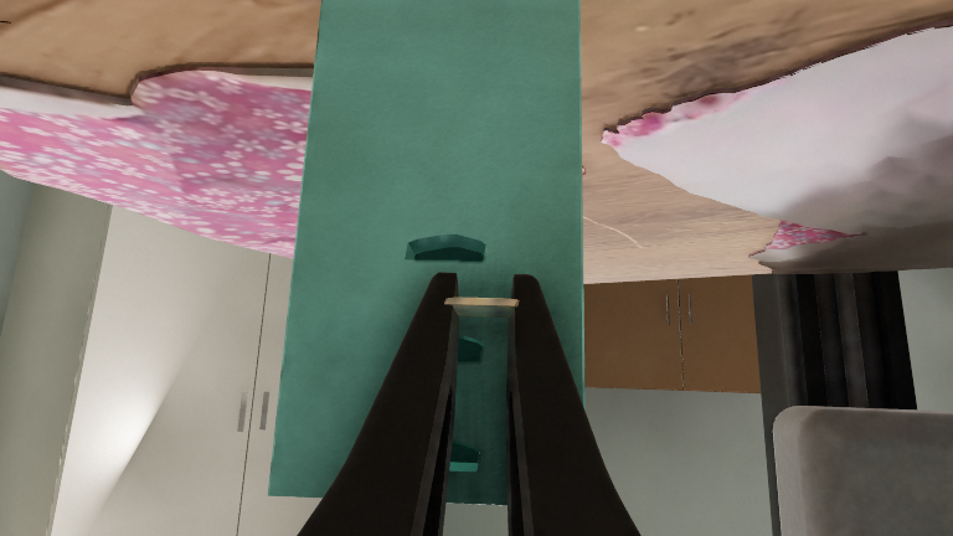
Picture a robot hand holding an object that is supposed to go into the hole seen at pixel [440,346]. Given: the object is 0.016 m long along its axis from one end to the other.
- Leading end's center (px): (482, 313)
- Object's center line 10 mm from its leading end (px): (481, 306)
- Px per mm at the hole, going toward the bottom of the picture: 5.7
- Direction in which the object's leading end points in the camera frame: [0.02, 0.19, 0.98]
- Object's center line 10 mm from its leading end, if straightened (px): (481, 304)
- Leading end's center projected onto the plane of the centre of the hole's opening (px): (482, 320)
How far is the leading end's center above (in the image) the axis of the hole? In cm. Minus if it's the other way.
+0.5
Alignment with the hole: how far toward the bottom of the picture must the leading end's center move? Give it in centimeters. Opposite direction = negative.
+0.5
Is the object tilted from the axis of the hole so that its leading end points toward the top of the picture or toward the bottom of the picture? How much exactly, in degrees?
1° up
